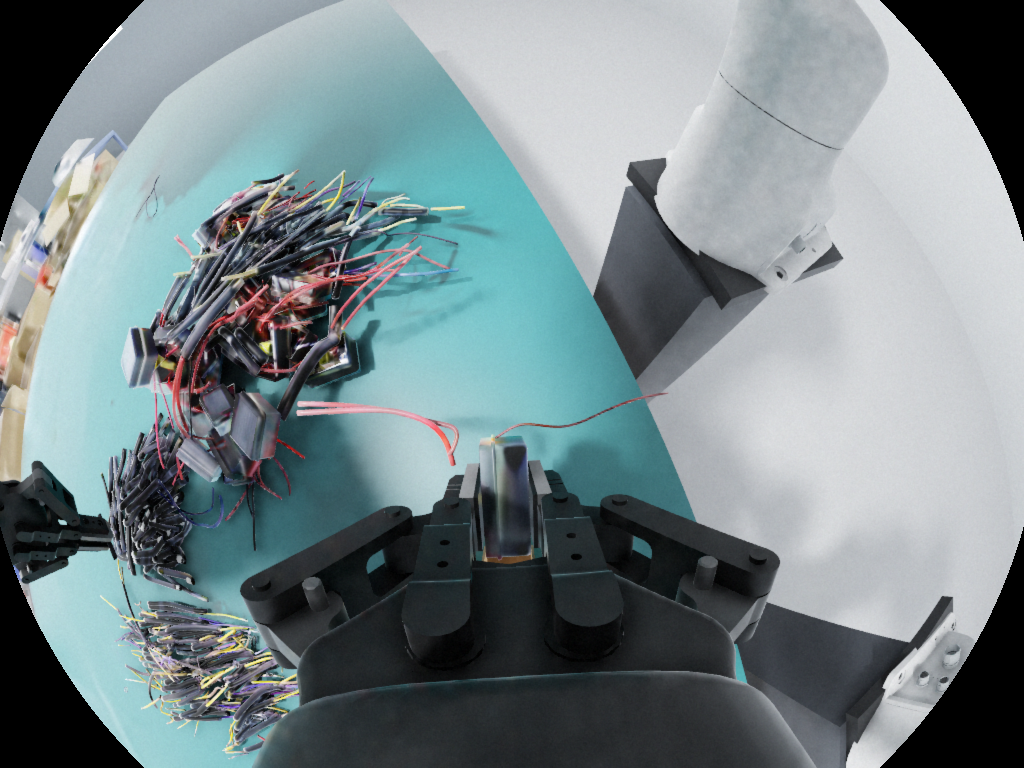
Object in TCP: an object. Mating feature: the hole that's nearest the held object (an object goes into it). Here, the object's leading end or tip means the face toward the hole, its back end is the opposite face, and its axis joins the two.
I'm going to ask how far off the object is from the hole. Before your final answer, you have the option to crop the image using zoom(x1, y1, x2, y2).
zoom(340, 350, 680, 690)
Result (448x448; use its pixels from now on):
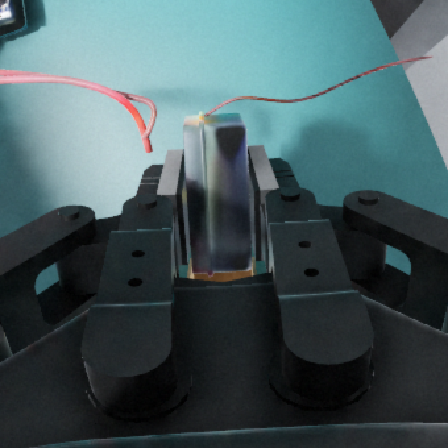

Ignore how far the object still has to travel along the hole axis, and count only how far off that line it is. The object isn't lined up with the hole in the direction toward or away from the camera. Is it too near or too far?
Too near

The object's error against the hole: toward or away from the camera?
Toward

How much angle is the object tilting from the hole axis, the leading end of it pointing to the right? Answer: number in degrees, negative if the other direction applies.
0

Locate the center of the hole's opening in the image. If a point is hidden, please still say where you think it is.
(221, 278)

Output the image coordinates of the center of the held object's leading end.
(220, 260)

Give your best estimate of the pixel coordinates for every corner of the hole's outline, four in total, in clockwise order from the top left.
(192, 258), (251, 256), (255, 301), (186, 303)

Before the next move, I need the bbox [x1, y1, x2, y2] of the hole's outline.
[186, 256, 255, 303]

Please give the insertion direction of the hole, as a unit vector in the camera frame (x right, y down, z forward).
[0.04, 1.00, 0.04]

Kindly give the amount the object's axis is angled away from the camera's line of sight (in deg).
64

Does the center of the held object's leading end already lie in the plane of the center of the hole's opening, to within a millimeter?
No

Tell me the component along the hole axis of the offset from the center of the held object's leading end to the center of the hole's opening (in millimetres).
10.0

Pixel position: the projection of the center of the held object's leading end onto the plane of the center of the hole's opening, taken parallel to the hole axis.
(222, 286)

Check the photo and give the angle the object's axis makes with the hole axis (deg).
2
